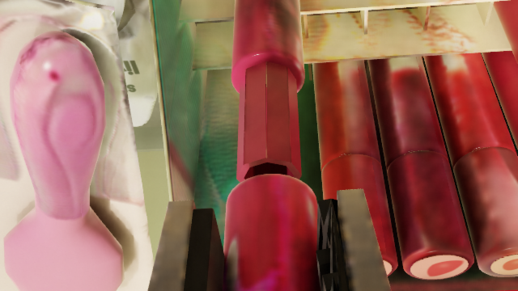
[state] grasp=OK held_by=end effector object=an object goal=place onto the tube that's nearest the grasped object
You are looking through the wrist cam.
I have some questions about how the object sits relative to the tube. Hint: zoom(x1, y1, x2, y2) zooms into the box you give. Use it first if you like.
zoom(180, 81, 390, 291)
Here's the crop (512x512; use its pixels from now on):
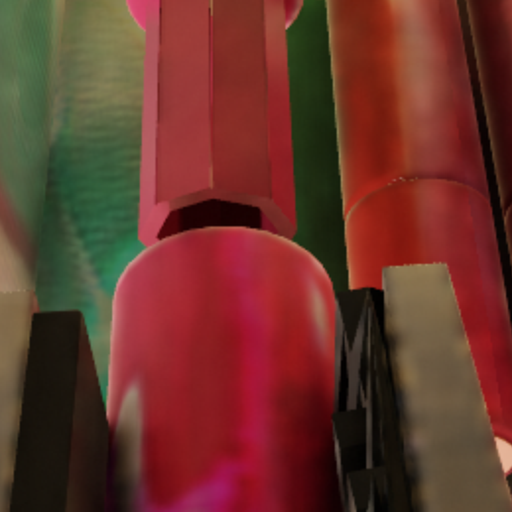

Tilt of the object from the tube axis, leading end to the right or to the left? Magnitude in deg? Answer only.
Left, 1 degree

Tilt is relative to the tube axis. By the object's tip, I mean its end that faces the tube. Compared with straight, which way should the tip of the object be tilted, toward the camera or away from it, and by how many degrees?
Toward the camera, 12°

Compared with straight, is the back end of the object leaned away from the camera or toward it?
Toward the camera

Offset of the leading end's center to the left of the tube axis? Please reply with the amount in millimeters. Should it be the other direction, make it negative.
-0.5

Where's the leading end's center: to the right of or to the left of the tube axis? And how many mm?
Right, 0.5 mm

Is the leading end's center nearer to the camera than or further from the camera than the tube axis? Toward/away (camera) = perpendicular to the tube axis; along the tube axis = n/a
Nearer

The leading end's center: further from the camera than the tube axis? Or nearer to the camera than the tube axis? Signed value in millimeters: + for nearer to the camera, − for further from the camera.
2.1

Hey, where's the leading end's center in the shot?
(223, 302)

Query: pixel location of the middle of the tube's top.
(216, 234)

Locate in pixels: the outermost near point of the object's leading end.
(222, 222)

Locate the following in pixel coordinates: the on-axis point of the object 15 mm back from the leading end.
(228, 463)

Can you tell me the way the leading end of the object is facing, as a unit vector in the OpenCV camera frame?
[0.00, -0.65, 0.76]

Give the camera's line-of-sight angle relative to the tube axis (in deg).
56 degrees

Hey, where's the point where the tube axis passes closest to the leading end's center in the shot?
(217, 316)

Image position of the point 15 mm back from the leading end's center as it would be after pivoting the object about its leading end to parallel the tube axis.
(226, 486)
